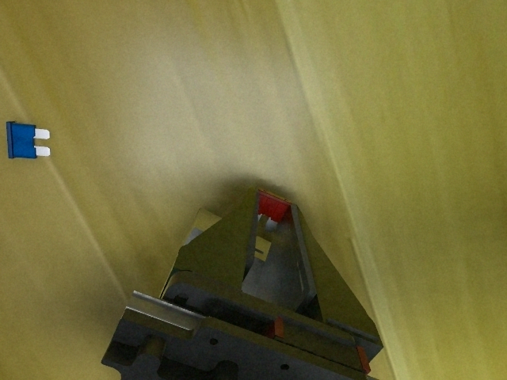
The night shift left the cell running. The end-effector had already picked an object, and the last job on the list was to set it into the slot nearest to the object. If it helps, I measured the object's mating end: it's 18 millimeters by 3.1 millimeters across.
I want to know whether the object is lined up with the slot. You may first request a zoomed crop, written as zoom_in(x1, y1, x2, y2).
zoom_in(200, 170, 310, 280)
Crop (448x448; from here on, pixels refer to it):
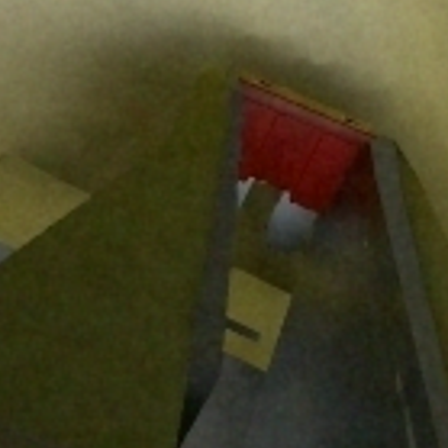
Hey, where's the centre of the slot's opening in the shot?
(200, 309)
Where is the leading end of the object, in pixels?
(244, 236)
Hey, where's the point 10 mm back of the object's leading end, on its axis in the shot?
(276, 168)
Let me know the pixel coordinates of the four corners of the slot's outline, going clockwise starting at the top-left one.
(137, 271), (261, 333), (264, 346), (137, 284)
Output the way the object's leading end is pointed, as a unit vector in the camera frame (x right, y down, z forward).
[-0.41, 0.89, 0.22]
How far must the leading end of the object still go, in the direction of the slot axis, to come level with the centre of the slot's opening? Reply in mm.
12 mm
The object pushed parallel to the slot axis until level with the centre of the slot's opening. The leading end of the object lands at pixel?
(198, 312)
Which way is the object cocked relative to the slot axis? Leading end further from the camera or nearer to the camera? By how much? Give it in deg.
1.1 deg further
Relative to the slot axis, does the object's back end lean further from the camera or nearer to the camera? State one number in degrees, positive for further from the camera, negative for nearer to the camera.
-1.1
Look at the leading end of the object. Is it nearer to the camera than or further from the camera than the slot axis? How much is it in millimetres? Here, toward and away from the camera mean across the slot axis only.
2 mm nearer
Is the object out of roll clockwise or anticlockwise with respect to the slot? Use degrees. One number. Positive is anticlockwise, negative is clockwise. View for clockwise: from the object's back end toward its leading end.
-2.1
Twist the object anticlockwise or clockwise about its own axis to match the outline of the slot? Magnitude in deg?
2.1 deg anticlockwise
